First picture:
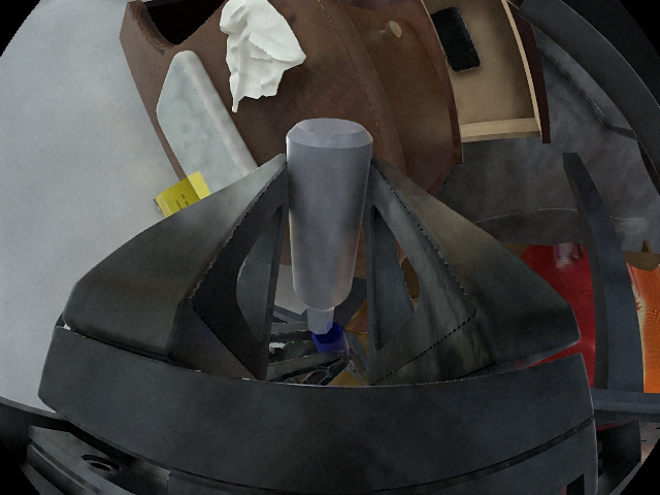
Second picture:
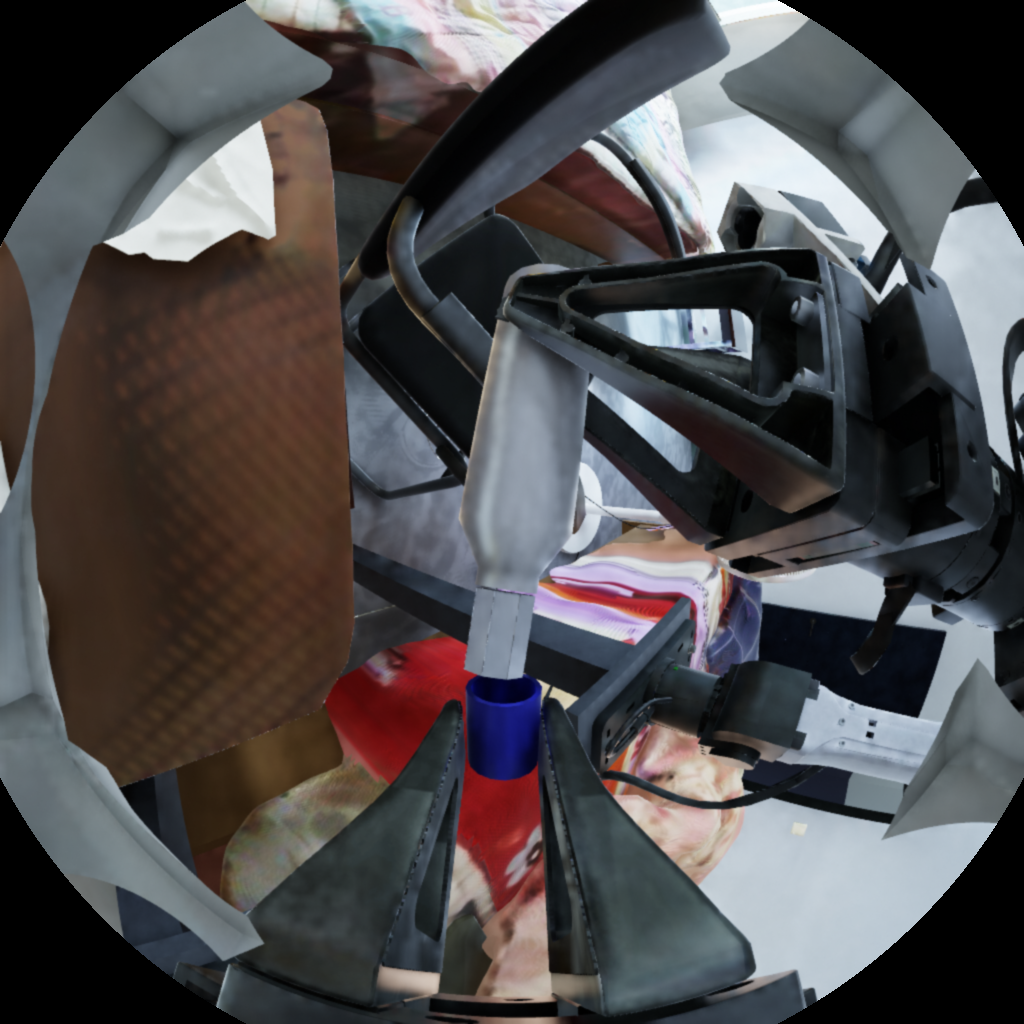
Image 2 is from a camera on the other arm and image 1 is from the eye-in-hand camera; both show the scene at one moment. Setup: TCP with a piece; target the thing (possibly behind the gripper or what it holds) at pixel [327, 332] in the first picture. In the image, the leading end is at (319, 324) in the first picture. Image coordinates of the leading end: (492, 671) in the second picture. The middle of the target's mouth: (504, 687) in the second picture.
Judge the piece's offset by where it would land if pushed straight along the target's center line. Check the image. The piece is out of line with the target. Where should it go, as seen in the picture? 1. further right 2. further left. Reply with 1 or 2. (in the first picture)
1
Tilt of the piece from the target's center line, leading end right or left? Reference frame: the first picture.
left
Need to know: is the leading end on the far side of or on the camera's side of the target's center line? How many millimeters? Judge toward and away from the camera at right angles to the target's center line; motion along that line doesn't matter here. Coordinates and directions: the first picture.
far side, 3.0 mm
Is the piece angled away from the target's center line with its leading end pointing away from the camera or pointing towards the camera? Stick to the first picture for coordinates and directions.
away
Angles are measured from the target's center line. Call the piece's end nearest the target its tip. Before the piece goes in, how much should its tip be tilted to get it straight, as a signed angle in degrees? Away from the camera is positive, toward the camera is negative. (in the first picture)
-10°
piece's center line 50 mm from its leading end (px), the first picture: (322, 257)
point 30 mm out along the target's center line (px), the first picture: (314, 295)
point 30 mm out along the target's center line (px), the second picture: (505, 563)
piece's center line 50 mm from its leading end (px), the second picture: (525, 455)
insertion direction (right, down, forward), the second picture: [-0.02, 1.00, 0.06]
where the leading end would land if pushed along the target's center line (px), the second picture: (492, 693)
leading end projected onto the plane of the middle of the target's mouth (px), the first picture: (321, 330)
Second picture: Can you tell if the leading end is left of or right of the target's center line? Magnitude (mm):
left, 2.6 mm
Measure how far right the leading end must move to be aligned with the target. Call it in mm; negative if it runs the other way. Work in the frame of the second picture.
2.6
